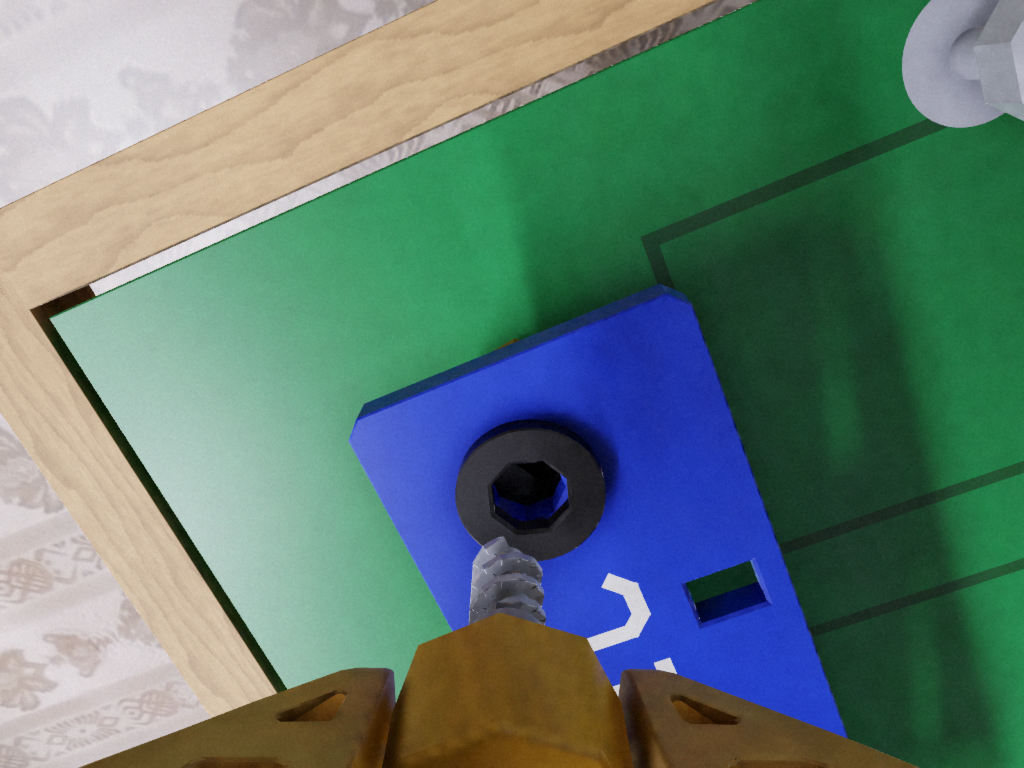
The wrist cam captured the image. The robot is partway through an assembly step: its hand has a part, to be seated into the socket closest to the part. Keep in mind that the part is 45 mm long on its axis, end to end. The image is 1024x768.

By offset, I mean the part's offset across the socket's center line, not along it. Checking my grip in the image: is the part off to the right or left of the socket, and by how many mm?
Left, 4 mm
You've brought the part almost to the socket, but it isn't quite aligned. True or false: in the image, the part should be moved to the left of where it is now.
False
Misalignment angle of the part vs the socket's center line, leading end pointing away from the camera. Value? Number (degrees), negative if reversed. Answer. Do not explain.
-1
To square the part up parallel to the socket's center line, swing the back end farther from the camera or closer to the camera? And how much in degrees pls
1° closer
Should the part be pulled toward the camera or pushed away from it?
pulled
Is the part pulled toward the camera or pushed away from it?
pushed
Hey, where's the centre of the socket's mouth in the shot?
(530, 497)
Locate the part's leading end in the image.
(506, 563)
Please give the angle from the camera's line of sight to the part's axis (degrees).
34
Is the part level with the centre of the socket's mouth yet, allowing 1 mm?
No
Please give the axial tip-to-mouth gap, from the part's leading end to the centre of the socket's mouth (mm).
11
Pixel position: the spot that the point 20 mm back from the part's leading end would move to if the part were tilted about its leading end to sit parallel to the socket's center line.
(504, 653)
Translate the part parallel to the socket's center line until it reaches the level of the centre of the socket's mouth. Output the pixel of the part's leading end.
(508, 525)
